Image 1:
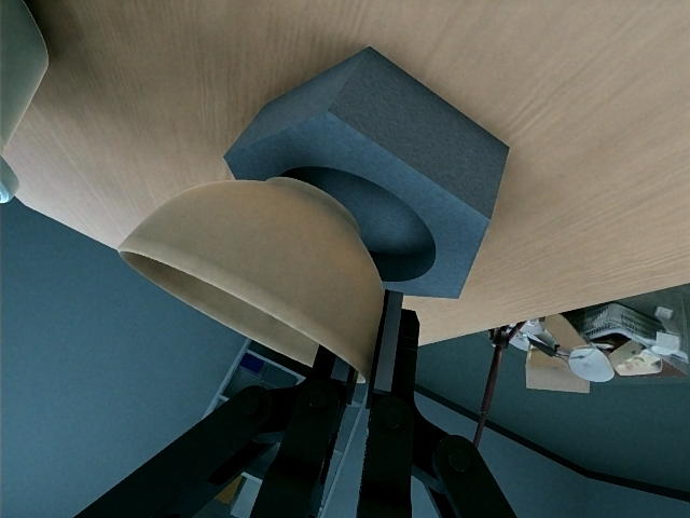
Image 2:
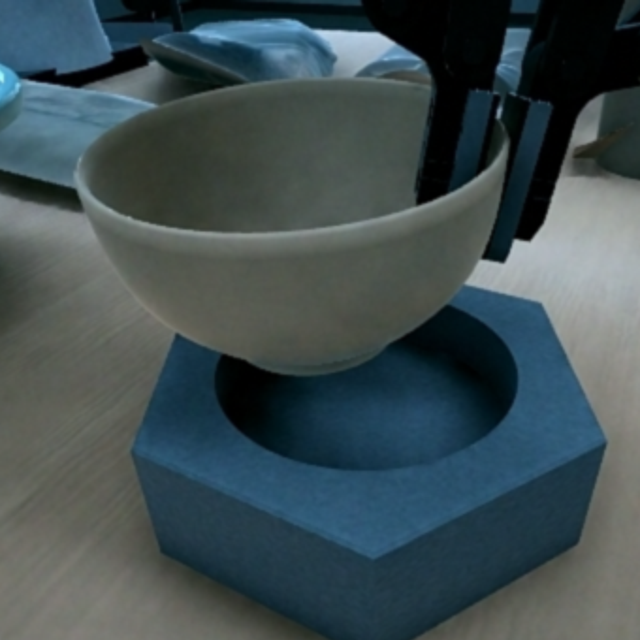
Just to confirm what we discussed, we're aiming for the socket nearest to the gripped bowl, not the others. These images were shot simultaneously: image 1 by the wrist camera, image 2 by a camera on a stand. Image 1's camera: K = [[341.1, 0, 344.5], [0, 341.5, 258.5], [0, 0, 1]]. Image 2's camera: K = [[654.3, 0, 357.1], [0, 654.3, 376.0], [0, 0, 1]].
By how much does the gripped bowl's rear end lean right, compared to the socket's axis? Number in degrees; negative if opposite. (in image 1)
-1

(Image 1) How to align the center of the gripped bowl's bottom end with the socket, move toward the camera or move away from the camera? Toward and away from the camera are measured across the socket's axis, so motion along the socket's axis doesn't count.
Away

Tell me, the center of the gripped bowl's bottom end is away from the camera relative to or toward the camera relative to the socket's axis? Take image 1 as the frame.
Toward

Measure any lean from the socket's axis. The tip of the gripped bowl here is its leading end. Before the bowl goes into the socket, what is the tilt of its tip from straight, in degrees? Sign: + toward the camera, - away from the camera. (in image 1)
+3°

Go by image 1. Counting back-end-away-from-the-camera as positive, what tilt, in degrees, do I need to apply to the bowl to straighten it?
-3 degrees
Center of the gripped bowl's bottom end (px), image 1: [310, 216]
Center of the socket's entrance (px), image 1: [348, 233]
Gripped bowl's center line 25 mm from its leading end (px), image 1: [282, 263]
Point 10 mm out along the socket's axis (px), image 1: [340, 251]
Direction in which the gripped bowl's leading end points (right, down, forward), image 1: [0.41, -0.82, 0.38]
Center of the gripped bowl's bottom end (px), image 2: [314, 322]
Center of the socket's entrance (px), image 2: [365, 364]
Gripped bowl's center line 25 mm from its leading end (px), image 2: [305, 243]
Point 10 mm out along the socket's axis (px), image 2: [365, 333]
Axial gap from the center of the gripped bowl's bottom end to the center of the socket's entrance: 5.2 mm
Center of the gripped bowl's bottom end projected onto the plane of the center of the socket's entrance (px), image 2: [315, 337]
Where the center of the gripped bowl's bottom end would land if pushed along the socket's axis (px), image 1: [315, 207]

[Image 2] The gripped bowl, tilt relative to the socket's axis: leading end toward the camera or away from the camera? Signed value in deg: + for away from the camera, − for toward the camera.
3

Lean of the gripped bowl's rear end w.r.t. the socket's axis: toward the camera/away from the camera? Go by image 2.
Toward
